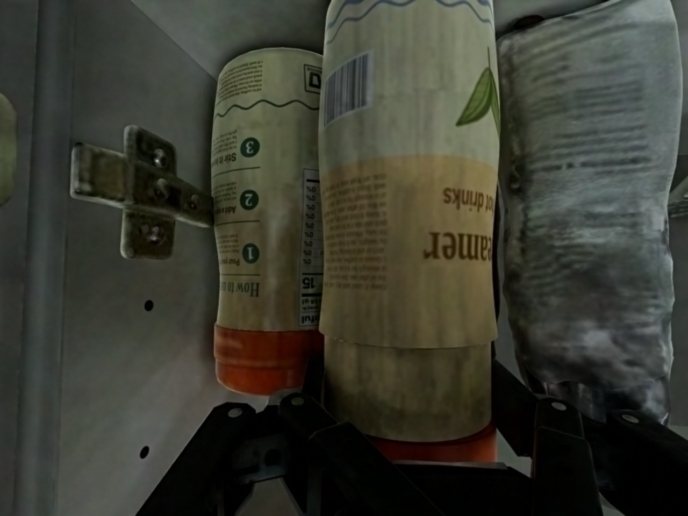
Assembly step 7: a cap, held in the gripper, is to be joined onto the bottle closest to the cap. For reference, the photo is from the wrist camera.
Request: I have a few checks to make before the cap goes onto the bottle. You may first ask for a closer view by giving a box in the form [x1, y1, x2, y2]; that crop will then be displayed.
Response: [270, 230, 550, 510]
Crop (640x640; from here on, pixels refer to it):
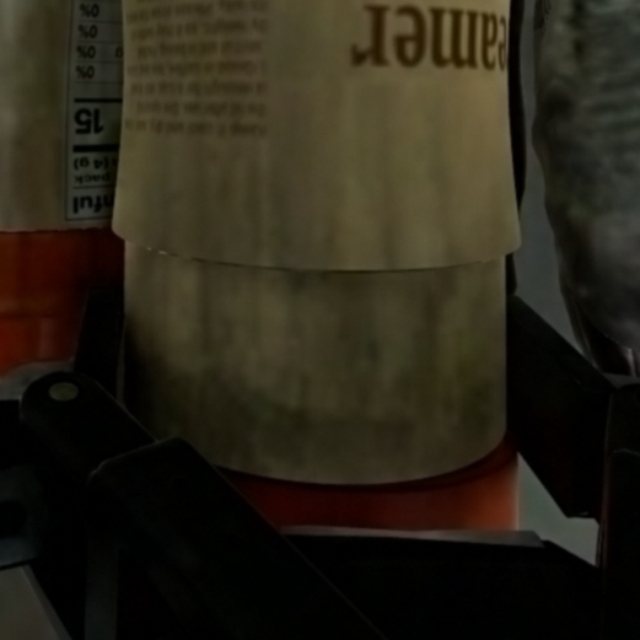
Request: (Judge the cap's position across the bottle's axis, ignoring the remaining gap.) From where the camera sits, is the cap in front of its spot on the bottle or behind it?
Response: behind
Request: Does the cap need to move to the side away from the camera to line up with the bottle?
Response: No
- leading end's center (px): (308, 406)
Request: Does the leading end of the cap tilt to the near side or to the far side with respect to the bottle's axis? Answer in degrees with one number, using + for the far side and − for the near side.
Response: 5
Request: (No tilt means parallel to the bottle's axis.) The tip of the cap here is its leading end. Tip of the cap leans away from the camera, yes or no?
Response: Yes
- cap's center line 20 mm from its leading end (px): (306, 515)
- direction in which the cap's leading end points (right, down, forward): [0.04, -0.99, 0.12]
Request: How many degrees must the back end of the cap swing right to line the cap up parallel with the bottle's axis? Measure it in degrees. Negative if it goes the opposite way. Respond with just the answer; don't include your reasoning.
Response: 1
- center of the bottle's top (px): (308, 391)
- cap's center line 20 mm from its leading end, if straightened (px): (308, 511)
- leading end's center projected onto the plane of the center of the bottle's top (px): (308, 379)
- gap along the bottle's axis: 5 mm
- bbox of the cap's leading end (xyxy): [117, 356, 516, 489]
